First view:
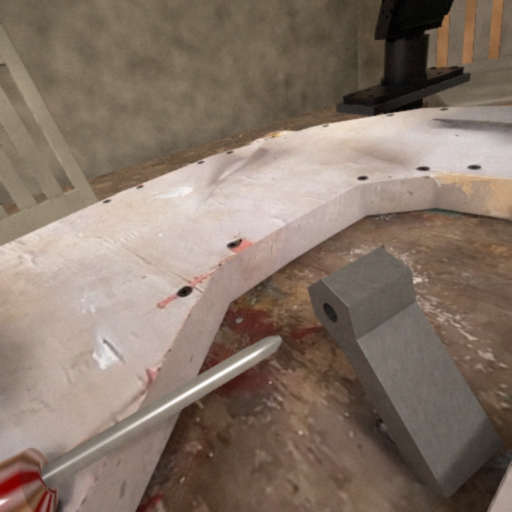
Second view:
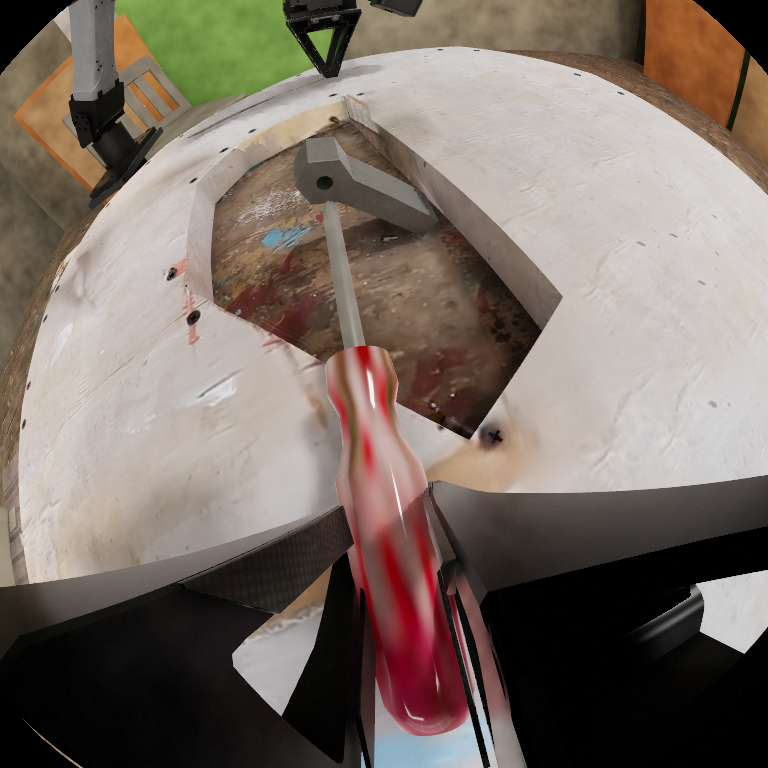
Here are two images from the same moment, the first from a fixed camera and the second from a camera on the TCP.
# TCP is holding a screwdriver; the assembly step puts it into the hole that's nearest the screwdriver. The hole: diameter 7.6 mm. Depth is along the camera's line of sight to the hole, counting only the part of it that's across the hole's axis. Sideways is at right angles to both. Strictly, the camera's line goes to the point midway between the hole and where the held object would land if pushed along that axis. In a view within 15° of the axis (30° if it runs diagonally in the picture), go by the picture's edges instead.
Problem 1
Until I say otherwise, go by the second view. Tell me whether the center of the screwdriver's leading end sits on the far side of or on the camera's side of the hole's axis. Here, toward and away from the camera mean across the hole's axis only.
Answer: camera's side

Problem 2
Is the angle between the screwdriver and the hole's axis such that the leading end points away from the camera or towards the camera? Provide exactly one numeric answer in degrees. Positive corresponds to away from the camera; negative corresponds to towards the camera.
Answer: -1

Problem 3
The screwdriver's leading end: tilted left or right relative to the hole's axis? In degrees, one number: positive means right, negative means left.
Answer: 0

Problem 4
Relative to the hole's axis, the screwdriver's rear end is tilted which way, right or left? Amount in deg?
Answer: 0°

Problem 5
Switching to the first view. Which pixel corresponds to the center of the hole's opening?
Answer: (330, 312)

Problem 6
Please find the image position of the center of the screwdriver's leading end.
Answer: (280, 338)

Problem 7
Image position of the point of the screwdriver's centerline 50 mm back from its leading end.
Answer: (131, 427)

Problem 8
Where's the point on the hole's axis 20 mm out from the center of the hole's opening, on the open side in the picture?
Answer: (282, 340)

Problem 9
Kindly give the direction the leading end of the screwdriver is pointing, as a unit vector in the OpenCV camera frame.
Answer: [0.85, -0.42, 0.31]

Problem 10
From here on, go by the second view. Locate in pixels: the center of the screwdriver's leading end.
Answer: (328, 202)

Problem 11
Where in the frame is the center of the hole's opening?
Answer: (324, 183)

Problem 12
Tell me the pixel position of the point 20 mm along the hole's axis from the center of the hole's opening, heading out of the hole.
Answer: (328, 206)

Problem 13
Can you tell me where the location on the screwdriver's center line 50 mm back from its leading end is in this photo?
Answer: (344, 294)

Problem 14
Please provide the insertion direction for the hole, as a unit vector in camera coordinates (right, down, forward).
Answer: [-0.20, -0.89, 0.41]

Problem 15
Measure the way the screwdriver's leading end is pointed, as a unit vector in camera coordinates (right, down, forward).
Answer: [-0.20, -0.89, 0.40]

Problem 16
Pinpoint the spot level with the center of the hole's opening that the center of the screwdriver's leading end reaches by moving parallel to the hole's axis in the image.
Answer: (324, 178)

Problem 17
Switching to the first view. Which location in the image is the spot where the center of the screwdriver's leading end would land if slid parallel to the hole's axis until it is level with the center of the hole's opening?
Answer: (331, 308)
